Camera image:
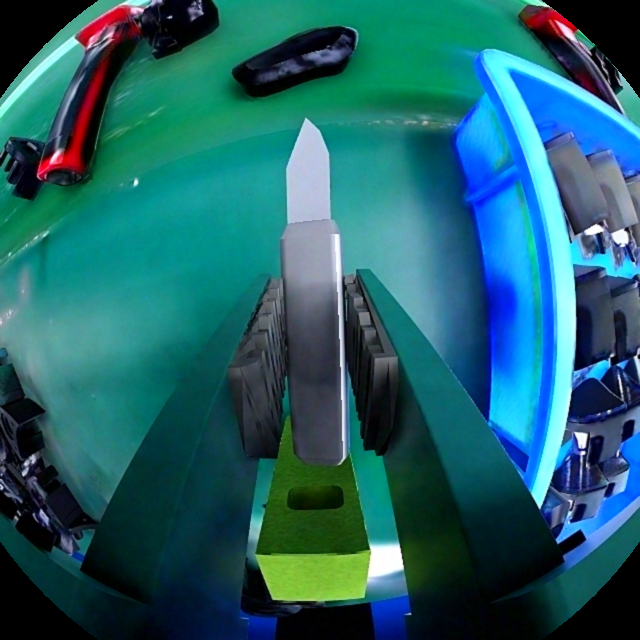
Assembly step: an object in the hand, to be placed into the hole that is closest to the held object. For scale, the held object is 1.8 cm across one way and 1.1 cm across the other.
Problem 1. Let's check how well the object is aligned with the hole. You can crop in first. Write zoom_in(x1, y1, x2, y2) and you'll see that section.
zoom_in(70, 210, 430, 570)
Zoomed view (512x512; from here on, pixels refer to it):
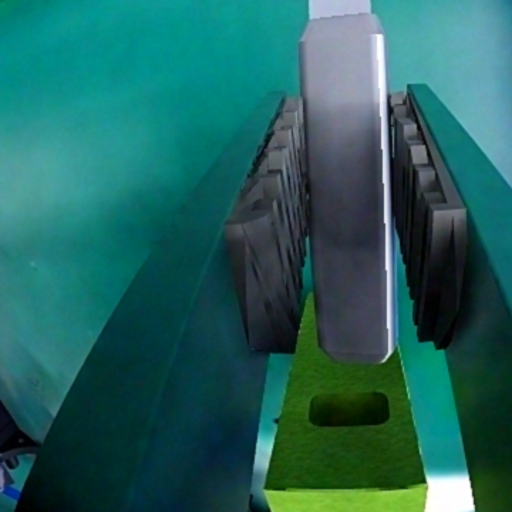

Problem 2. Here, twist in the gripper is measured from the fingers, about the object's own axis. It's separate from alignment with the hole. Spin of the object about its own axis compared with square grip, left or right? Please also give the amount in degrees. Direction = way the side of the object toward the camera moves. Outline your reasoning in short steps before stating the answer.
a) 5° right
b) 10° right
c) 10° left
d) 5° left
Across its leading end, its midline runs from [327, 351] to [391, 355]
Square in the fingers, that would run from [326, 354] to [391, 352]
So it's rolled about 10° left
So: c

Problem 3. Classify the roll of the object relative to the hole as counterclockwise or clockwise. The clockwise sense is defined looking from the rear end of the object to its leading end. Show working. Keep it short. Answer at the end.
Across its leading end, its midline runs from [327, 351] to [391, 355]
Matched to the hole, that would run from [326, 355] to [391, 351]
So it's rolled about 11° clockwise
So: Clockwise

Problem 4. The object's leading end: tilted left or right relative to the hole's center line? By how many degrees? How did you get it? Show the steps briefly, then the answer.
Leading end at [359, 353]
50 mm back along its center line: [348, 142]
If it were straight, that would be at [349, 143]
The difference has a component of 1.0 px left
At about 4.89 px/mm, that's 1.0 / 4.89 = 0.2 mm
Its rear end leans asin(0.2 / 50) = 0° that way
So: 0°

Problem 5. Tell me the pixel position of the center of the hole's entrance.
[349, 408]

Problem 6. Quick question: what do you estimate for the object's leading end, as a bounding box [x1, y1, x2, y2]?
[326, 342, 392, 365]

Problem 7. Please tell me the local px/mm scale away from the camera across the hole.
2.5

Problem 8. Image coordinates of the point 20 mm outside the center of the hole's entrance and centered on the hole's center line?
[344, 347]

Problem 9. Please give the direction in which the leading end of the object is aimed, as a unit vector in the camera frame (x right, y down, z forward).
[0.05, 1.00, 0.08]

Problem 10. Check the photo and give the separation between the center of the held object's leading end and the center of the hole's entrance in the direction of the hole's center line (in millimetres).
16.5 mm

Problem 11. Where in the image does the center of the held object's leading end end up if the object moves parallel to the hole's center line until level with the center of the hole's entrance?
[361, 402]

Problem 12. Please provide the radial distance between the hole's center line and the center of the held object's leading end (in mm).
3.9 mm
